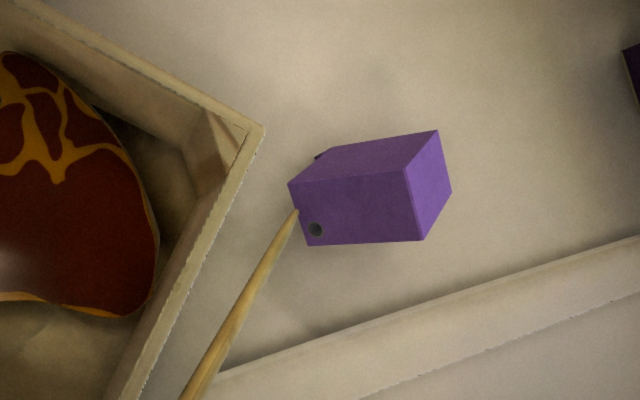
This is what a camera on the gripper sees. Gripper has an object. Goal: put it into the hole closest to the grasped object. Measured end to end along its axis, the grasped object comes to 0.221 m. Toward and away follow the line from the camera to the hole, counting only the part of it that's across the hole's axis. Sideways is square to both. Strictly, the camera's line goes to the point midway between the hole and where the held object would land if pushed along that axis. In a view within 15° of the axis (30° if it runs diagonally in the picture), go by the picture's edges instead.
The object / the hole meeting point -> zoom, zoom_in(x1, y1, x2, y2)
zoom_in(260, 160, 360, 260)
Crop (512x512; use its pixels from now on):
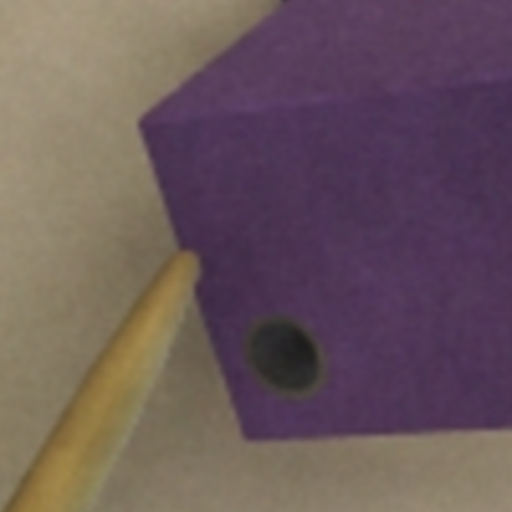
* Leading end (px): (187,260)
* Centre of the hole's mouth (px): (285,357)
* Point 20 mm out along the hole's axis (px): (141,505)
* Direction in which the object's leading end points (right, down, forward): [0.27, -0.53, 0.80]
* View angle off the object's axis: 39°
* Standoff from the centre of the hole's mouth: 1.9 mm
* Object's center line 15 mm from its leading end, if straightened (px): (74,363)
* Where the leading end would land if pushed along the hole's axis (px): (201,248)
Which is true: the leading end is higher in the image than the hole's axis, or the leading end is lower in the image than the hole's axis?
Higher
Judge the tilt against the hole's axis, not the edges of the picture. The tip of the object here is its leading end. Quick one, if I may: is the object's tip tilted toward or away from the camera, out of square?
Away
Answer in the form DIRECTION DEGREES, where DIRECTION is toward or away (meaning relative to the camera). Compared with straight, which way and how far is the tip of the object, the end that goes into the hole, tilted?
away 2
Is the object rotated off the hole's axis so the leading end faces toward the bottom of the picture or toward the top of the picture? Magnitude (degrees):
Up, 12°
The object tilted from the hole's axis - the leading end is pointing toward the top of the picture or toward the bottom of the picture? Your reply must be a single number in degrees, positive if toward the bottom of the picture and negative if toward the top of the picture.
-12
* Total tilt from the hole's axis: 12°
